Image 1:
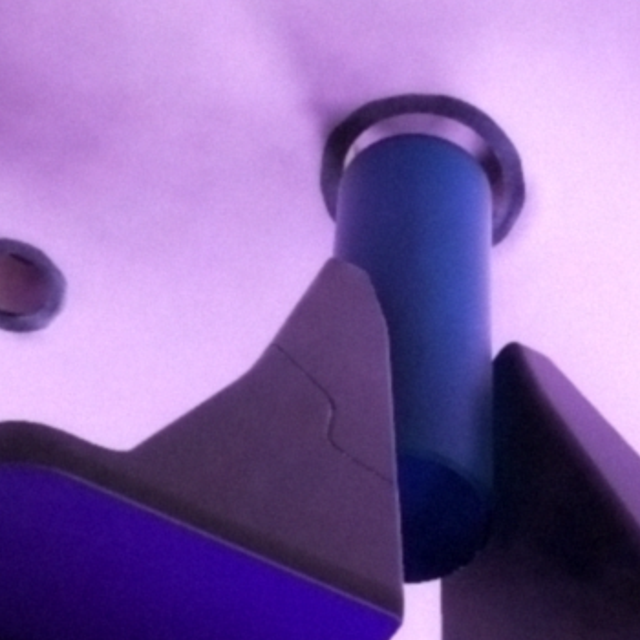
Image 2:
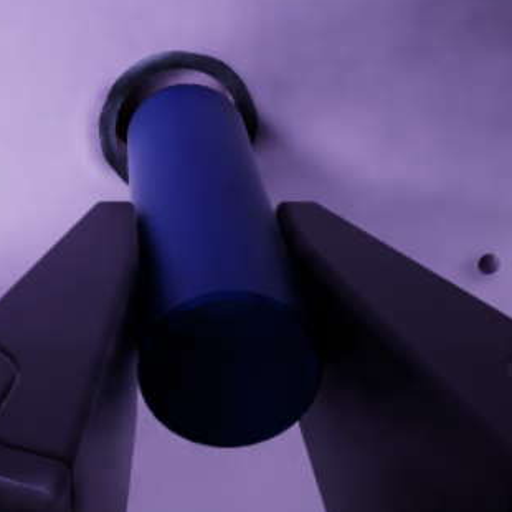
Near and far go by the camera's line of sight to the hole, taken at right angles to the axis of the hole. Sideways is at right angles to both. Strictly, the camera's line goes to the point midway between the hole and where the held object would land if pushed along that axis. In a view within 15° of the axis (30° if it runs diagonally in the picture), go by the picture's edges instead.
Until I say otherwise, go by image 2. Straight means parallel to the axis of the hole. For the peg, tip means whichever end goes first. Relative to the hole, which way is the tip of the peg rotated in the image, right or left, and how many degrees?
Right, 4.6 degrees

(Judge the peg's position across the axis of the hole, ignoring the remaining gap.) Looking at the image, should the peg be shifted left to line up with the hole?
Yes

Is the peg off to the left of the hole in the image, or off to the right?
It's off to the right.

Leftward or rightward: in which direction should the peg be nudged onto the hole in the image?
Leftward
